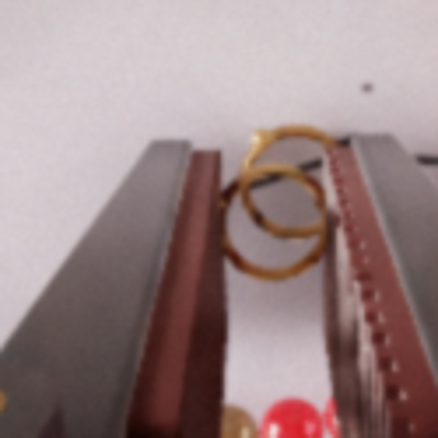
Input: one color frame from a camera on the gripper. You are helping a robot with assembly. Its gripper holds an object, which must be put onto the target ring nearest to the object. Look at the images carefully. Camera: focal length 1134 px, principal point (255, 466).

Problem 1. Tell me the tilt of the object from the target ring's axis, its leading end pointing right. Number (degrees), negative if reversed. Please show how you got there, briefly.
Leading end at (277, 219)
10 mm back along its center line: (278, 245)
If it were straight, that would be at (279, 248)
The difference has a component of 0.7 px left
At about 10.06 px/mm, that's 0.7 / 10.06 = 0.1 mm
Its rear end leans asin(0.1 / 10) = 1° that way, so its leading end points right
So: 1
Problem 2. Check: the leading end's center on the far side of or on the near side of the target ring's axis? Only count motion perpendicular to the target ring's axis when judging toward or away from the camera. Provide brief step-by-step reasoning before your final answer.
Leading end at (277, 219), target ring at (293, 182)
Gap along the axis ≈ 3.5 mm
Pushed straight on, it lands at (276, 210)
Its miss has a component of 24.9 px to the far side
Scale that way ≈ 9.06 px/mm
Offset = 24.9 / 9.06 = 2.7 mm
So: Far side
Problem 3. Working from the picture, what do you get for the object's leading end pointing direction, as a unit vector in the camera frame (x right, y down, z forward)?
[0.00, -0.46, 0.89]
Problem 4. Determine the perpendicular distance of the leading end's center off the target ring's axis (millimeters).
3.5
